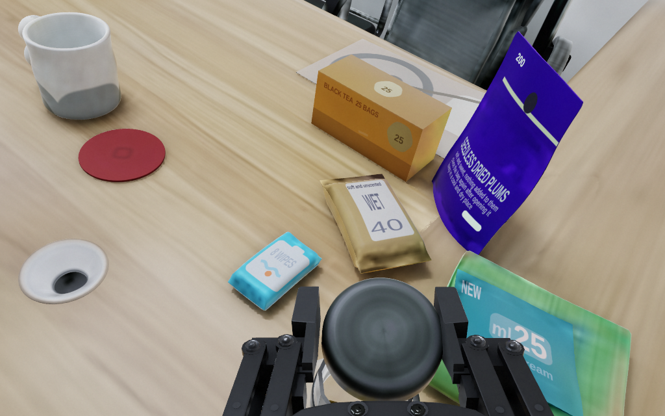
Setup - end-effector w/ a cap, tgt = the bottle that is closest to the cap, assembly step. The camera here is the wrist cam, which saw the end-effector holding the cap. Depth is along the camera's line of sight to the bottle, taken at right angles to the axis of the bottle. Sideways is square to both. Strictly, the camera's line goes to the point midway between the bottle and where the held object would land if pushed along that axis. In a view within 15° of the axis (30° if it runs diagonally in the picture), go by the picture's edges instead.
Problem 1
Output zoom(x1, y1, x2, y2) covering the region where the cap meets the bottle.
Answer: zoom(280, 206, 490, 416)
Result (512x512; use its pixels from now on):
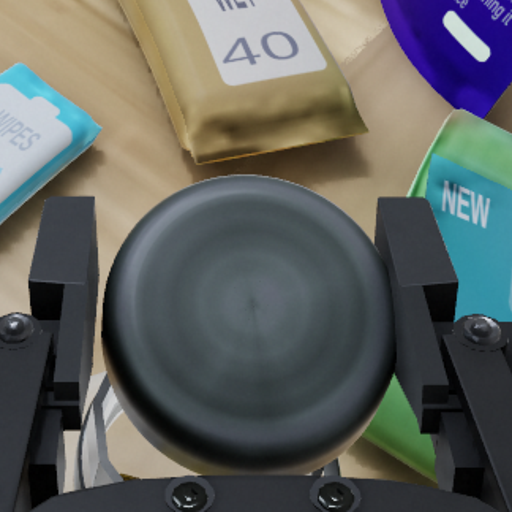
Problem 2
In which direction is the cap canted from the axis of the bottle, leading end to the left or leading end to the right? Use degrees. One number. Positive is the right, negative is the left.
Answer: 2
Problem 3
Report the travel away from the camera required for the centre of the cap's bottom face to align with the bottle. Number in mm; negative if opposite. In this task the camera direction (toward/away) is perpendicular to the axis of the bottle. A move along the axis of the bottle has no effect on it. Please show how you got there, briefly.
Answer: Leading end at (245, 334), bottle at (211, 425)
Gap along the axis ≈ 14.4 mm
Pushed straight on, it lands at (226, 383)
Its miss has a component of 44.7 px further from the camera
Scale that way ≈ 6.0 px/mm
Offset = 44.7 / 6.0 = 7.4 mm
Answer: -7.4
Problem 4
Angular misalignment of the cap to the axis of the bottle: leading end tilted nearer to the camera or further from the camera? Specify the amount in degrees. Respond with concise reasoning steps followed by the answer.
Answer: If it were straight, the cap would be seen about 33° from end-on
It's seen about 18° from end-on
Its rear end leans 33 - 18 = 15° nearer to the camera, so its leading end points further from the camera
Answer: Further, 15°
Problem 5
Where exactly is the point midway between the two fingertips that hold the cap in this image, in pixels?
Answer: (235, 248)
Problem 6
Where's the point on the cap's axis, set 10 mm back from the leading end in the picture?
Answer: (251, 311)
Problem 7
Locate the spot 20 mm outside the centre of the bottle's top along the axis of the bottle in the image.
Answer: (238, 357)
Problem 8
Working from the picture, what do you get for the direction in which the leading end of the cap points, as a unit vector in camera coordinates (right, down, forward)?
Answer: [0.00, 0.53, 0.84]
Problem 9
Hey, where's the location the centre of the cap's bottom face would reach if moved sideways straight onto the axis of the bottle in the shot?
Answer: (230, 377)
